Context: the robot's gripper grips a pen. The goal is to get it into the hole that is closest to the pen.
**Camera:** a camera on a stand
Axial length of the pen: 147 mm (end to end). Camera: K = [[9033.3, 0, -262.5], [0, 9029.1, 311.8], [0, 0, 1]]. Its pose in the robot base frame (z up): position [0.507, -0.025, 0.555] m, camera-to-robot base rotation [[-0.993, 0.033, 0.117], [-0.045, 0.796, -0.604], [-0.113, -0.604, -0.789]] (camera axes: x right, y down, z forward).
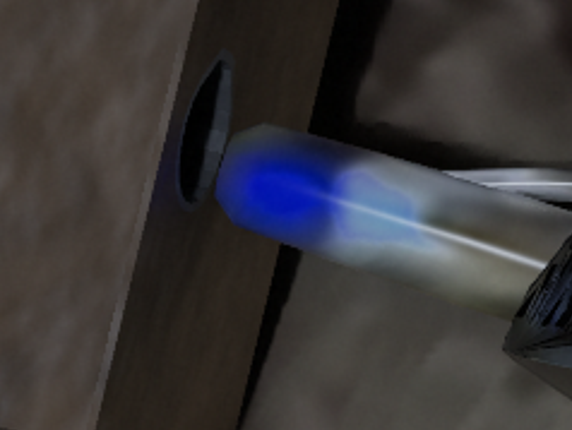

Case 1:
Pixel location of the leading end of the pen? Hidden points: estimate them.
(224, 165)
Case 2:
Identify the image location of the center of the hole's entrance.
(204, 137)
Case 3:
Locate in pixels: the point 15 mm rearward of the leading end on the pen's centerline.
(418, 228)
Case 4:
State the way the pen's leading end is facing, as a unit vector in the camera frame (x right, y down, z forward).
[-0.93, -0.31, 0.18]
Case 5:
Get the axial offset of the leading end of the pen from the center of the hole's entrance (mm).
1.5
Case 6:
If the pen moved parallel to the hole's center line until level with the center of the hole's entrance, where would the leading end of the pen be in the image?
(205, 160)
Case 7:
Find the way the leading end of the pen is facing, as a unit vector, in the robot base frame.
[0.94, -0.31, 0.15]
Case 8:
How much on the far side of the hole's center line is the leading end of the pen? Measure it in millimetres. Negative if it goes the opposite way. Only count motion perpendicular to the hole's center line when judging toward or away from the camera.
1.7
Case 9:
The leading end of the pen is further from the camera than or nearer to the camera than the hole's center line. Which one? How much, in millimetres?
1.7 mm further
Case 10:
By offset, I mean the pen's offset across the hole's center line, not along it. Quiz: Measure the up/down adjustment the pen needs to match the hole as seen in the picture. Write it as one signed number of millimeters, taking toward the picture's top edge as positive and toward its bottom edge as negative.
+1.7 mm
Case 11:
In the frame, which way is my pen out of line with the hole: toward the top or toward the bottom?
bottom
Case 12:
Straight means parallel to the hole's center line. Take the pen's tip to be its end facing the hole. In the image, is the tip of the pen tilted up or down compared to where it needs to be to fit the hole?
up
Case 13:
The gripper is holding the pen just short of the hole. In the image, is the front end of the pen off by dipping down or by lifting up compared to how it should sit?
up
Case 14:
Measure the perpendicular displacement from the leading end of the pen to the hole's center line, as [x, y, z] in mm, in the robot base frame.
[-0.1, -0.4, 2.3]
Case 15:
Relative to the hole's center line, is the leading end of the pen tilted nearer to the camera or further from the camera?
nearer
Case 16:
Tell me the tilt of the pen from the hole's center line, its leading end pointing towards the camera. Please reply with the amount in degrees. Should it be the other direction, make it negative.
7.6
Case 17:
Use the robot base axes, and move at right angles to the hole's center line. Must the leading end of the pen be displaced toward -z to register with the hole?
no
